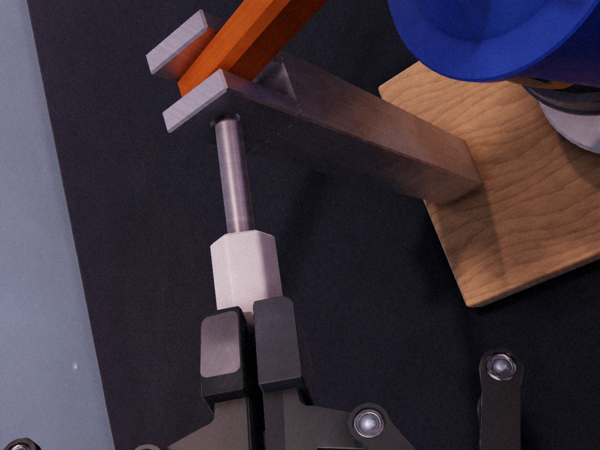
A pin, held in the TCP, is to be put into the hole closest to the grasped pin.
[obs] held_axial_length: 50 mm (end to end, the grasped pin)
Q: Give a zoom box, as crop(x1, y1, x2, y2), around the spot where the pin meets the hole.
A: crop(130, 90, 330, 290)
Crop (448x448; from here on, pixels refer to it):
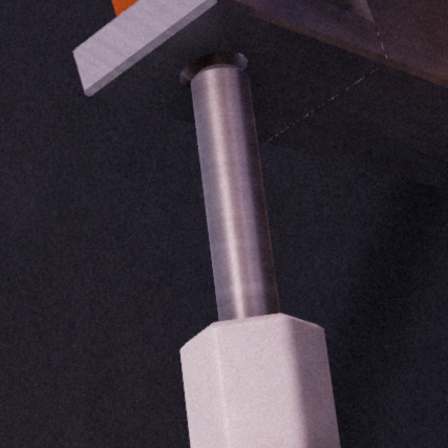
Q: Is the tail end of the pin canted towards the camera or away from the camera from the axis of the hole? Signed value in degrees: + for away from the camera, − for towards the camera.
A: 1
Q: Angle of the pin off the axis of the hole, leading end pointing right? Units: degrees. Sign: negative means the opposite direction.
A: 9
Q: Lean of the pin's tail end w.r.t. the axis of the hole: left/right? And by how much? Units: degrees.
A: left, 9°
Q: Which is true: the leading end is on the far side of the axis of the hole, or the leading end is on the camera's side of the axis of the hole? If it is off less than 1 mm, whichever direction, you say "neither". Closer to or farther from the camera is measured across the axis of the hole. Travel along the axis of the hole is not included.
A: camera's side
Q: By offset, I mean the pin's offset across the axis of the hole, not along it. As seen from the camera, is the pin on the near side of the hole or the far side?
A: near
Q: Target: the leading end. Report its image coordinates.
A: (219, 73)
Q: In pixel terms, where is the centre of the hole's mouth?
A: (213, 68)
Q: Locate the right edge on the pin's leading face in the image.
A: (248, 69)
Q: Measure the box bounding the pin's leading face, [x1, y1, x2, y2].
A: [189, 59, 248, 86]
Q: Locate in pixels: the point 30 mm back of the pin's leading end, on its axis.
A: (254, 353)
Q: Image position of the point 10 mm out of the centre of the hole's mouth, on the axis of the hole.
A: (238, 150)
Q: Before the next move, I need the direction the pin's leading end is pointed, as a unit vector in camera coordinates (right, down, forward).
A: [-0.14, -0.95, 0.29]
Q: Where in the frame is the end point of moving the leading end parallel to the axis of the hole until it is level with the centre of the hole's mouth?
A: (209, 43)
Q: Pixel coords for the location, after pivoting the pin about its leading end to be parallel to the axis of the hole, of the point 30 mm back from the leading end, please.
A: (303, 340)
